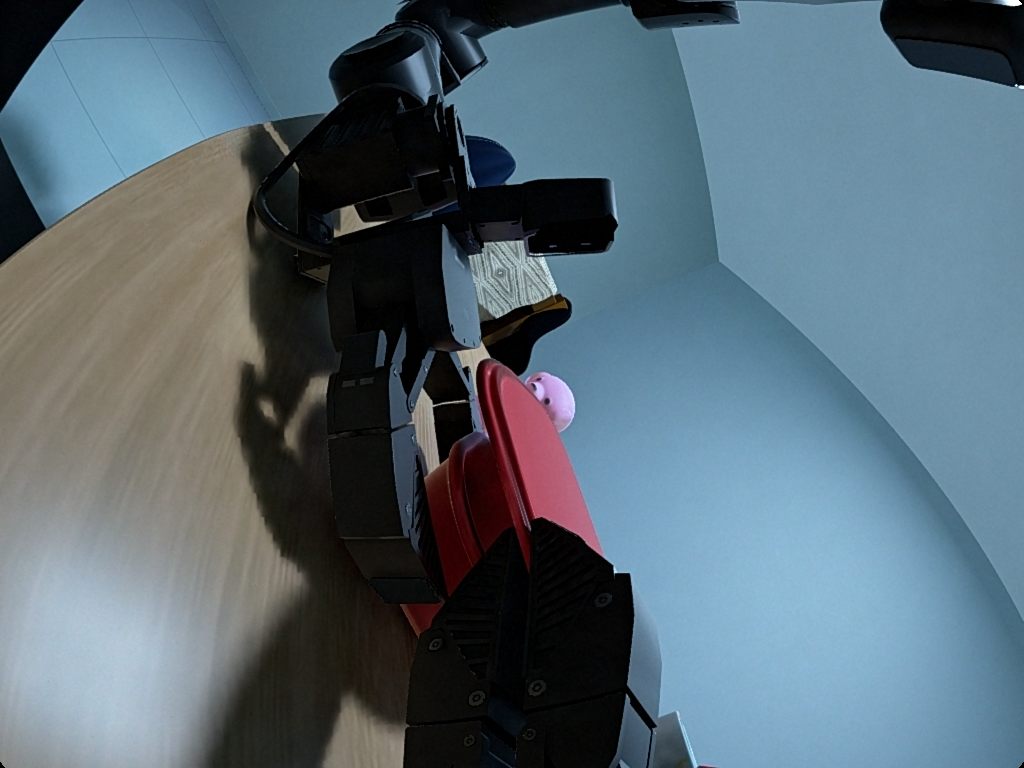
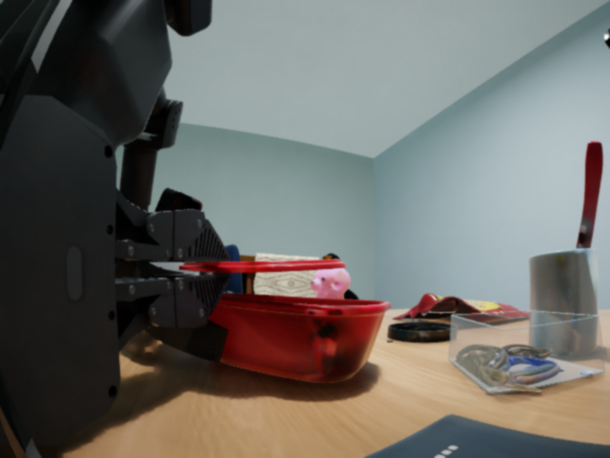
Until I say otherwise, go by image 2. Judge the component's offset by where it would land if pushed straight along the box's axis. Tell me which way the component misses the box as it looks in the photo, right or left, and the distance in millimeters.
Left, 32.1 millimeters

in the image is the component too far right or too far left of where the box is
too far left

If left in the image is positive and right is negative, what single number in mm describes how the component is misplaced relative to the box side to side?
+32.1 mm

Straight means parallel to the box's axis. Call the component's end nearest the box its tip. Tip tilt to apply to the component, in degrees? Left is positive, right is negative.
+5°

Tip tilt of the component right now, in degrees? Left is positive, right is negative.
-5°

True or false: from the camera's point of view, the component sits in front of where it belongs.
False

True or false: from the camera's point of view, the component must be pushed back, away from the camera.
False

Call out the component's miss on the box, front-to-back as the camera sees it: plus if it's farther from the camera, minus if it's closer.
+7.0 mm

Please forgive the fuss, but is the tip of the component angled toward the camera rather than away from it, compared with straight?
No
